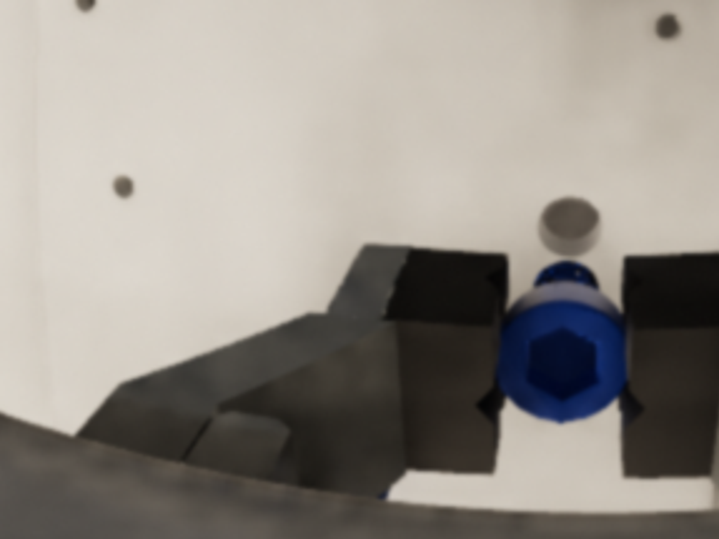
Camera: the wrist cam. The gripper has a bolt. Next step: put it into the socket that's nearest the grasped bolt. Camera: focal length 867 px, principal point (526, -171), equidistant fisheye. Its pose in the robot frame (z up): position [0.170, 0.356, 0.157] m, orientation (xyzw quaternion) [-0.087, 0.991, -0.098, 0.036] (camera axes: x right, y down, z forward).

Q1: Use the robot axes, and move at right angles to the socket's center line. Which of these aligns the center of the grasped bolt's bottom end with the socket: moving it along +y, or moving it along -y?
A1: -y
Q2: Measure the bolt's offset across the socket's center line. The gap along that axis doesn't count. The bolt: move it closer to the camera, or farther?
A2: Closer
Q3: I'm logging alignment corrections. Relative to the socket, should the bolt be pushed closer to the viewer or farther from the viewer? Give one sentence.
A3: It should be pushed closer to the viewer.
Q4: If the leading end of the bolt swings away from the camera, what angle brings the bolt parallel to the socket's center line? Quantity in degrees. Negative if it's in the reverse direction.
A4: -4
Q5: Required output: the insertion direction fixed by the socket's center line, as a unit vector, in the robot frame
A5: [0.00, 0.00, -1.00]
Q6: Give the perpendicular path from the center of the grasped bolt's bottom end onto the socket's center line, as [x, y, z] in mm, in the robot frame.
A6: [0.3, -4.0, 0.0]
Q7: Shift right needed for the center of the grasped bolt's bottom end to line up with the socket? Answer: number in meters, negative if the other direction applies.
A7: 0.0003
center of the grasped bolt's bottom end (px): (566, 290)
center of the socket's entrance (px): (570, 227)
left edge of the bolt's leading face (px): (532, 290)
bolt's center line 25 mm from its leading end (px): (562, 354)
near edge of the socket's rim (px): (570, 197)
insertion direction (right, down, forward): [0.05, 0.20, 0.98]
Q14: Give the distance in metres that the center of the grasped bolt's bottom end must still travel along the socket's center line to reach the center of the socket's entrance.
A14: Hard to tell from nearly end-on: probably 0.0060 to 0.0190 m. A look from the side would settle it.
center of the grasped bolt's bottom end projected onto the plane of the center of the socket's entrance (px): (567, 253)
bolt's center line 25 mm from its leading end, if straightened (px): (563, 370)
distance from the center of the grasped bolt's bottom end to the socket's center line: 0.0040 m
